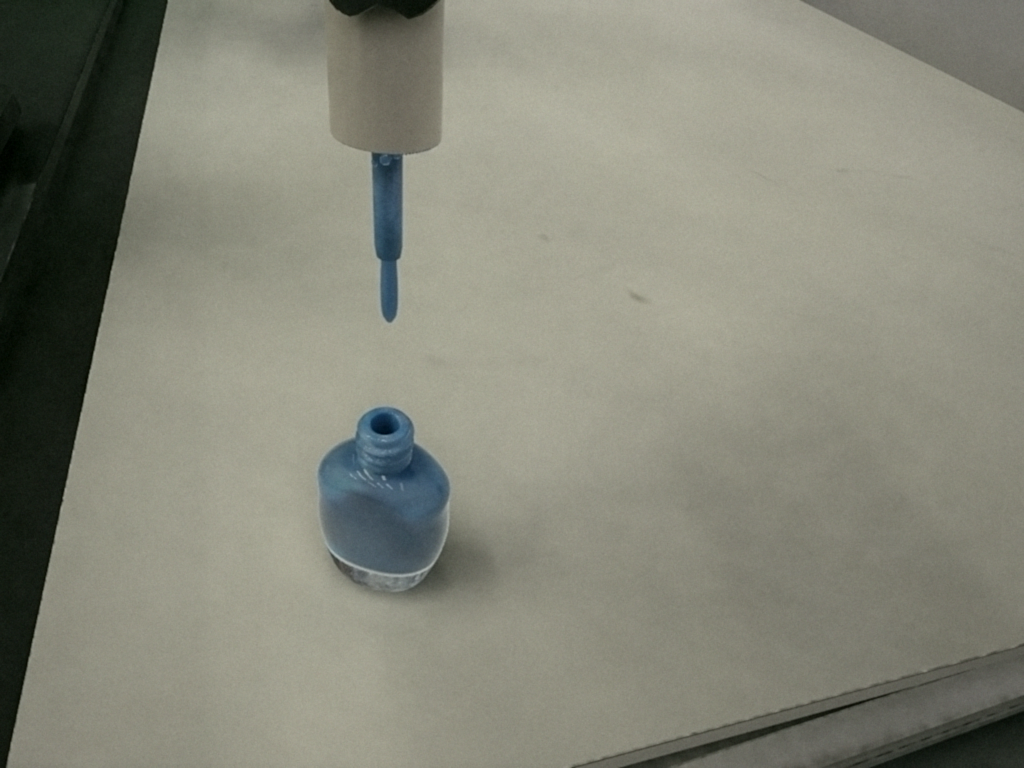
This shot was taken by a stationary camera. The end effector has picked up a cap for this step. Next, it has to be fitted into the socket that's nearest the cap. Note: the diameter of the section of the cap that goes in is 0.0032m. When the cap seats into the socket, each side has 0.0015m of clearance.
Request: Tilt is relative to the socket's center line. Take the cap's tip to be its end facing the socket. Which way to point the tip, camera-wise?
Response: Away from the camera.
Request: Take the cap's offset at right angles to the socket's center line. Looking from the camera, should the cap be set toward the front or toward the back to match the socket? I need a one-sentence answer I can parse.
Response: It should be set toward the back.
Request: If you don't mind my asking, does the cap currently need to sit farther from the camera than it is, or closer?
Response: farther
